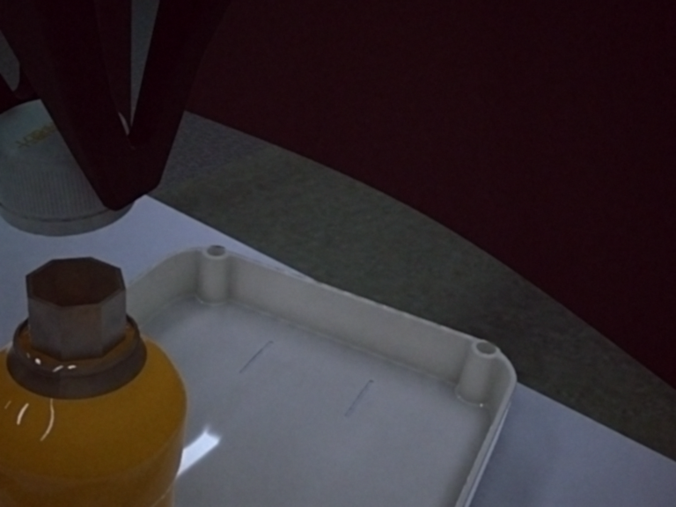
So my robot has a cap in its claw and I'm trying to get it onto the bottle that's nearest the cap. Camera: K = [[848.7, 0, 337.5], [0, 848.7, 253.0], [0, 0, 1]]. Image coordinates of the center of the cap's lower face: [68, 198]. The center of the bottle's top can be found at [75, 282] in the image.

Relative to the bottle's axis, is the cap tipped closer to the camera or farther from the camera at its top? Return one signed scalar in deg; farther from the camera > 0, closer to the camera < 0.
-4.4

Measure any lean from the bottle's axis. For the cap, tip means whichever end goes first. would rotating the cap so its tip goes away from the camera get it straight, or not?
no

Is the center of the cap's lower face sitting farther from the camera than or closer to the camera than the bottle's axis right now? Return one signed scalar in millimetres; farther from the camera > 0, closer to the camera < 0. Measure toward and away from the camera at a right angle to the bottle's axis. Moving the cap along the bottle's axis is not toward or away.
-7

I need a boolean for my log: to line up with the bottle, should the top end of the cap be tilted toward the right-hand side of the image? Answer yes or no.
yes

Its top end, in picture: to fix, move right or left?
right

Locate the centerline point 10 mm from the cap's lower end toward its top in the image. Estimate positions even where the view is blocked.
[62, 161]

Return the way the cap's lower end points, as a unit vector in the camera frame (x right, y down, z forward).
[-0.06, 0.80, 0.59]

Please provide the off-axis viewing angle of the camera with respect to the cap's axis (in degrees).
57.9

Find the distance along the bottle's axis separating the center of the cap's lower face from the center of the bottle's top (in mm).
28

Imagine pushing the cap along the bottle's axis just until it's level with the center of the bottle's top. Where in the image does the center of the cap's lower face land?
[72, 298]
